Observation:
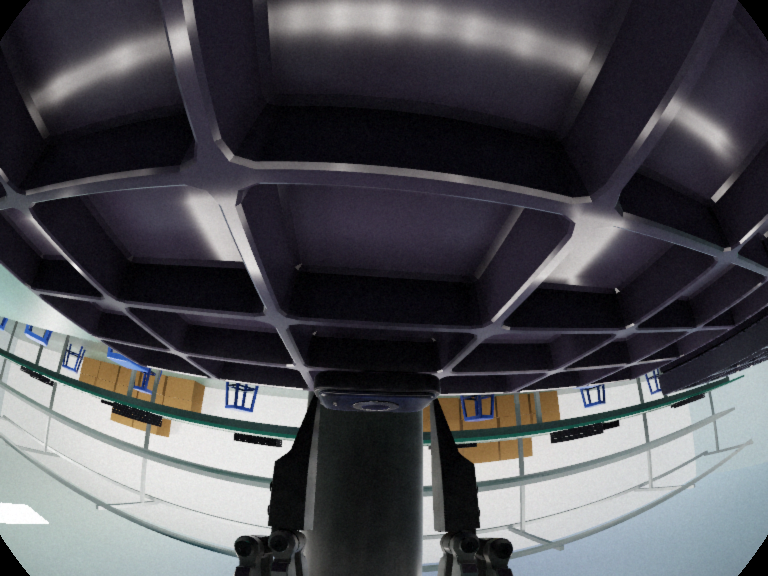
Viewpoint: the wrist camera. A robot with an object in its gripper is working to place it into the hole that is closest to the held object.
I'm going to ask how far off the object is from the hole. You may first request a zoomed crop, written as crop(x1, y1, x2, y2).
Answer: crop(210, 190, 580, 560)
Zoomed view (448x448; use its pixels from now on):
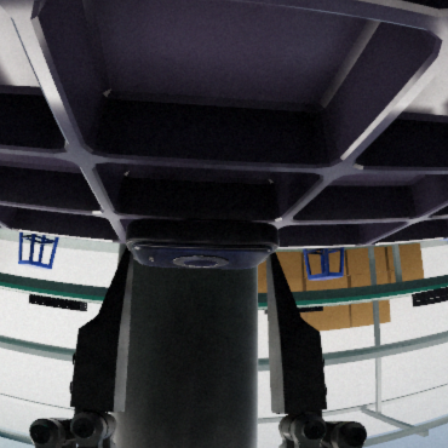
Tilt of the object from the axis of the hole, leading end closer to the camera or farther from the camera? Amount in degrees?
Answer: farther, 3°
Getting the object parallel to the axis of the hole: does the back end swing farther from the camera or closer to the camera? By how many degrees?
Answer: farther, 3°
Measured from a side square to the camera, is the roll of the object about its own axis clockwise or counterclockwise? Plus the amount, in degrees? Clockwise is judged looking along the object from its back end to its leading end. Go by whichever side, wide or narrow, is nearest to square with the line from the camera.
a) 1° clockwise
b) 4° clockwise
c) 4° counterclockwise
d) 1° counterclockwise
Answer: b
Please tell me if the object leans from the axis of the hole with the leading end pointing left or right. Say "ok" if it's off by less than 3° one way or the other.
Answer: ok
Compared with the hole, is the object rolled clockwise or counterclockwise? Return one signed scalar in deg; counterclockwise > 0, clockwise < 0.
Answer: +1
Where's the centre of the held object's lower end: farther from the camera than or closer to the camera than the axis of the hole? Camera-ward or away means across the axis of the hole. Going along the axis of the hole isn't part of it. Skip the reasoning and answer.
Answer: farther
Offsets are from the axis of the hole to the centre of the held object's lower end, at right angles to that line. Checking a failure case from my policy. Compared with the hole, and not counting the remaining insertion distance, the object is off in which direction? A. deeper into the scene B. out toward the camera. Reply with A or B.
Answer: A
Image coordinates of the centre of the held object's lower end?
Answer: (201, 234)
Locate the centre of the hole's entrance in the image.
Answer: (203, 200)
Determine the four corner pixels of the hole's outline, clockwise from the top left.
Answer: (89, 161), (329, 173), (278, 222), (114, 215)
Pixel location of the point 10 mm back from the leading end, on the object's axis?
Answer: (200, 261)
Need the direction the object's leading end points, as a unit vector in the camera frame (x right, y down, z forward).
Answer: [0.00, -0.84, 0.55]
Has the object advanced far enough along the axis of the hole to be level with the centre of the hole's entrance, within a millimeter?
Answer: no
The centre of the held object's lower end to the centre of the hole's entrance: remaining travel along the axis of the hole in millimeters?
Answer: 9.5 mm
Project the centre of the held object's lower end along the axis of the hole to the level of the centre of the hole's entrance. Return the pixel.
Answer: (201, 210)
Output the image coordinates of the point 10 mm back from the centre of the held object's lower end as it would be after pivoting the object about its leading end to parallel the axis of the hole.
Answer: (200, 261)
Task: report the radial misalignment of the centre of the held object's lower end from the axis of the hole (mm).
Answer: 12.3 mm
